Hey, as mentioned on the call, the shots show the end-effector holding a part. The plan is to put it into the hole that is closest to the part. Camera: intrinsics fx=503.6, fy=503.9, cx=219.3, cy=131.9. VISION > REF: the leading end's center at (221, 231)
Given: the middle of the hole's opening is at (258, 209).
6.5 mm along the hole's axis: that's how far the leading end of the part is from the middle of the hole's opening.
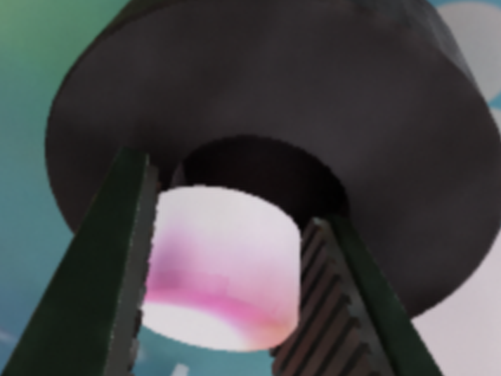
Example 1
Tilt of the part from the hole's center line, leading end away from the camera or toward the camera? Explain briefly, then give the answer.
Leading end at (221, 231)
10 mm back along its center line: (213, 286)
If it were straight, that would be at (210, 277)
The difference has a component of 10.1 px away from the camera
At about 4.03 px/mm, that's 10.1 / 4.03 = 2.5 mm
Its back end leans asin(2.5 / 10) = 14° that way, so its leading end points toward the camera
So: toward
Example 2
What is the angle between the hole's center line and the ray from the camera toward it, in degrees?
44°
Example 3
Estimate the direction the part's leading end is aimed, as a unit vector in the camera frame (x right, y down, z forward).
[0.14, -0.76, 0.64]
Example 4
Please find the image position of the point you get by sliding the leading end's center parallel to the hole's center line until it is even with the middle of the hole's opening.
(227, 206)
